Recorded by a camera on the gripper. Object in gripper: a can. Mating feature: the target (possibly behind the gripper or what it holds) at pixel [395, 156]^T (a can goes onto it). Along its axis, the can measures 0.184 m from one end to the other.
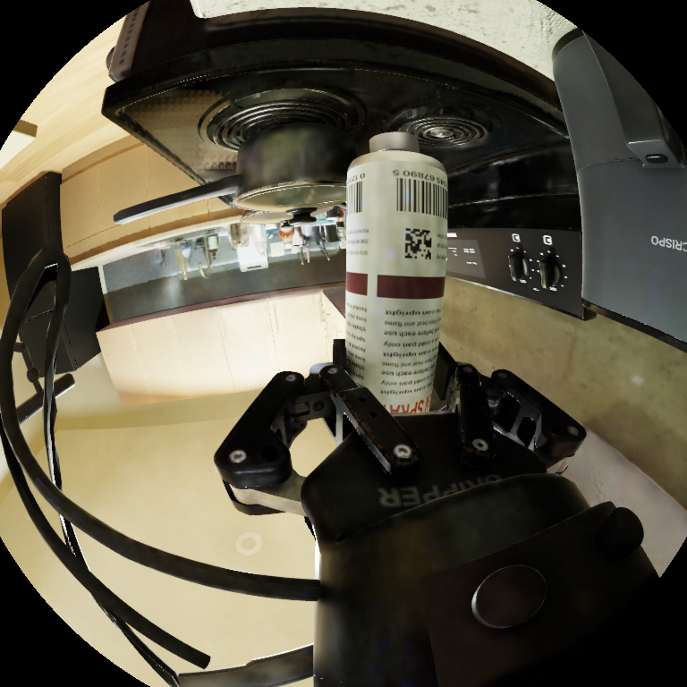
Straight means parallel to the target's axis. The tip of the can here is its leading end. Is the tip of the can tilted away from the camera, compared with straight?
Yes
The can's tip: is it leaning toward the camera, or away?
away
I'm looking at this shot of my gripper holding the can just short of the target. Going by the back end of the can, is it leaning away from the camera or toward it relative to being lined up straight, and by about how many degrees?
Toward the camera, 3.2°
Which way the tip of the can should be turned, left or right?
It should be turned to the left.
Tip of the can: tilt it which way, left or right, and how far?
4.4° to the left
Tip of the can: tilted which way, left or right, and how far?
4.4° to the right
